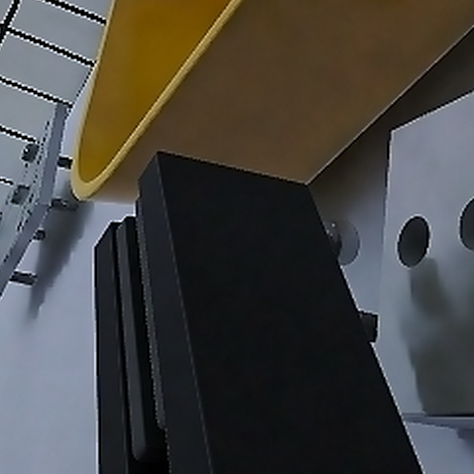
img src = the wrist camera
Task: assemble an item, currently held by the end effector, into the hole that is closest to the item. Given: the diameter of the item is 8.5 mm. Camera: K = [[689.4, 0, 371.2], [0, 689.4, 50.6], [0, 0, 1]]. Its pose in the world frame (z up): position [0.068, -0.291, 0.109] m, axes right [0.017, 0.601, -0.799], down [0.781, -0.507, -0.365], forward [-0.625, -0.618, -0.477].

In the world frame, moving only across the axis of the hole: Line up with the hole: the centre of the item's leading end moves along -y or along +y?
+y
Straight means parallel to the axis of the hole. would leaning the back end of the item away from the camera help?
yes
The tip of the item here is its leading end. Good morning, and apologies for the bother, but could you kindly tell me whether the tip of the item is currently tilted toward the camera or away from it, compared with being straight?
Away
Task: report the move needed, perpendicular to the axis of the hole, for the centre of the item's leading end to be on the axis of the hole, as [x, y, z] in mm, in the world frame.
[-3.1, 2.6, 0.0]
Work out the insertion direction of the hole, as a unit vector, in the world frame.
[0.00, 0.00, -1.00]
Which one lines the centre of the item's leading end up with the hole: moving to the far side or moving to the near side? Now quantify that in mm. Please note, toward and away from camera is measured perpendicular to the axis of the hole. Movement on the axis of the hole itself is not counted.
0.8 mm to the near side
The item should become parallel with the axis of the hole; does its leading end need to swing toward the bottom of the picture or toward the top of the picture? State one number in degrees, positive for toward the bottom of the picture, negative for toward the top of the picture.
12
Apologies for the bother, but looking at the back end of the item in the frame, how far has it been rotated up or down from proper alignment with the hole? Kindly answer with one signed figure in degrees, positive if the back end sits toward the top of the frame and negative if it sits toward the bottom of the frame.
-12°
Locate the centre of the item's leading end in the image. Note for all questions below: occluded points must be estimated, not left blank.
(344, 242)
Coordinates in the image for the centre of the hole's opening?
(413, 241)
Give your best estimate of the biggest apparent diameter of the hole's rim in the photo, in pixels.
52
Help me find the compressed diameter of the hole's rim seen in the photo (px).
30
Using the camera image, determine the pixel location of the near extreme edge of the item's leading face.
(360, 246)
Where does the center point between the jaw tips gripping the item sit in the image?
(205, 220)
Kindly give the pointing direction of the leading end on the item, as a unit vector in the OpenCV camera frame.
[0.67, 0.17, 0.72]
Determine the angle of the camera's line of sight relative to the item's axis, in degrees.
44
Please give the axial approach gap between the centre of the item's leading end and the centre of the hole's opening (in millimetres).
15.3
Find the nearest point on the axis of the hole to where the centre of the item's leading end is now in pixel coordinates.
(352, 222)
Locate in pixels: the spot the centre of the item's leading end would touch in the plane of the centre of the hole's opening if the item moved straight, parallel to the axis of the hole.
(406, 260)
